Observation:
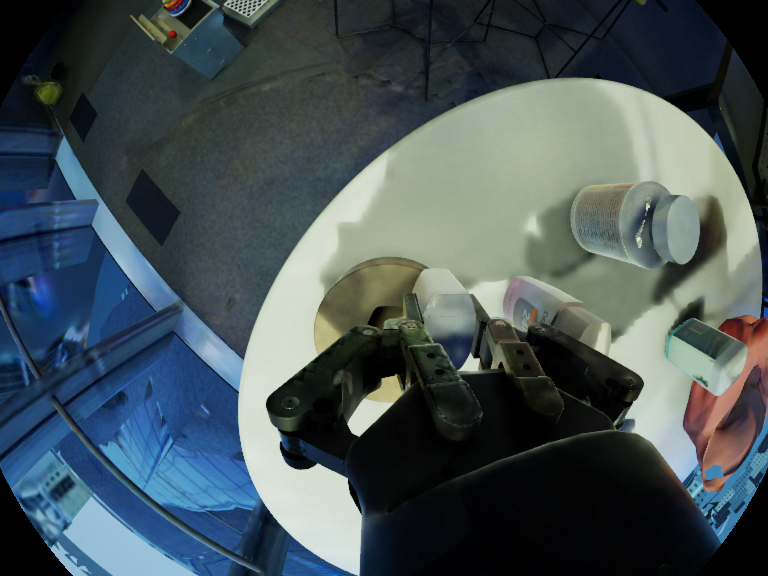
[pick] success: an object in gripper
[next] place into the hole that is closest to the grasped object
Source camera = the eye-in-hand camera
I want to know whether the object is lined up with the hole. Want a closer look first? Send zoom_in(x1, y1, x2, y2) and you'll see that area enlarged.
zoom_in(320, 190, 540, 410)
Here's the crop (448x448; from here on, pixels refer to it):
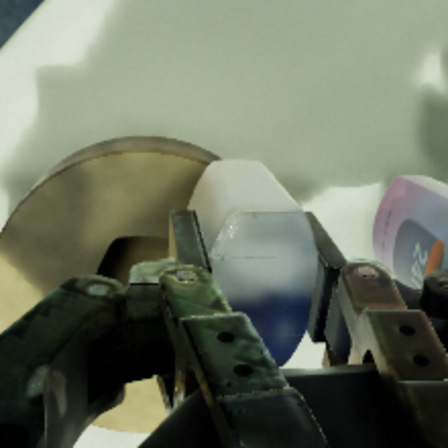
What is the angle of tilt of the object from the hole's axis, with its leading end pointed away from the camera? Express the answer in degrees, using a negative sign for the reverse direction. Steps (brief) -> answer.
Leading end at [231, 230]
30 mm back along its center line: [251, 276]
If it were straight, that would be at [245, 265]
The difference has a component of 12.2 px further from the camera
At about 3.57 px/mm, that's 12.2 / 3.57 = 3.4 mm
Its rear end leans asin(3.4 / 30) = 7° that way, so its leading end points nearer to the camera
Final answer: -7
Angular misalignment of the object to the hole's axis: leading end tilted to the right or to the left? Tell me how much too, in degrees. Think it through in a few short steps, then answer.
Leading end at [231, 230]
30 mm back along its center line: [251, 276]
If it were straight, that would be at [245, 265]
The difference has a component of 4.5 px to the right
At about 3.83 px/mm, that's 4.5 / 3.83 = 1.2 mm
Its rear end leans asin(1.2 / 30) = 2° that way, so its leading end points to the left
Final answer: 2 degrees left
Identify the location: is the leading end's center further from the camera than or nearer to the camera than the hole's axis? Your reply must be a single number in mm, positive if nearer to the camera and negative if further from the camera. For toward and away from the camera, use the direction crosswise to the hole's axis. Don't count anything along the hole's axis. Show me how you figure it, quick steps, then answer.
Leading end at [231, 230], hole at [141, 306]
Gap along the axis ≈ 5.0 mm
Pushed straight in, it lands at [229, 225]
Its miss has a component of 68.5 px nearer to the camera
Scale that way ≈ 2.92 px/mm
Offset = 68.5 / 2.92 = 23.5 mm
Final answer: +23.5
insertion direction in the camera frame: [0.04, -0.25, 0.97]
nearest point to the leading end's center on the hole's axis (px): [141, 313]
